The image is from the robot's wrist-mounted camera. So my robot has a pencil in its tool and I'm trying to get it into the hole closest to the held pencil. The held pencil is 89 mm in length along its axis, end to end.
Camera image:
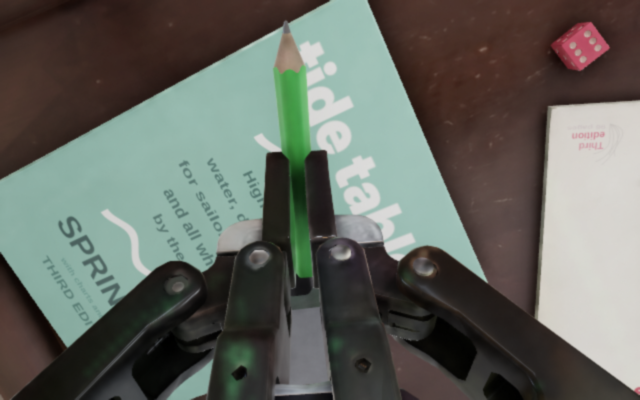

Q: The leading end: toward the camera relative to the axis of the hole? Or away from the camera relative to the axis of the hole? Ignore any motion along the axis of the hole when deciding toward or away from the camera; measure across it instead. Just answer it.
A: Away
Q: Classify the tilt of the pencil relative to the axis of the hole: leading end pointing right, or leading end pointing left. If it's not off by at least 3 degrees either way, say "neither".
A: Left
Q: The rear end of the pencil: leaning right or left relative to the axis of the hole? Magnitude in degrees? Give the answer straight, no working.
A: Right, 5 degrees
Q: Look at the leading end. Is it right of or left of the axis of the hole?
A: Right
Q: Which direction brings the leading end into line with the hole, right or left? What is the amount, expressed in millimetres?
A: Left, 3.5 mm
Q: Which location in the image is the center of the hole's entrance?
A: (299, 283)
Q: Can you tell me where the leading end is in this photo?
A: (306, 270)
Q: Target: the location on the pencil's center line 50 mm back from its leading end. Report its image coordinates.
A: (296, 152)
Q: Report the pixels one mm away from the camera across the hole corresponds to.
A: 2.0
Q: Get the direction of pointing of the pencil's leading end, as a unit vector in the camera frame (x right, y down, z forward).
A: [0.04, 0.80, 0.60]
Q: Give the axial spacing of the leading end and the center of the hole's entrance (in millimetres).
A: 4.4 mm
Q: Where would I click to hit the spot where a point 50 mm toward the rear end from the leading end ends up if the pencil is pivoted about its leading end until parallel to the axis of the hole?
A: (282, 155)
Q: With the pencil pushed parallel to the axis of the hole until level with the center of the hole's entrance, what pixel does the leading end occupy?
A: (307, 278)
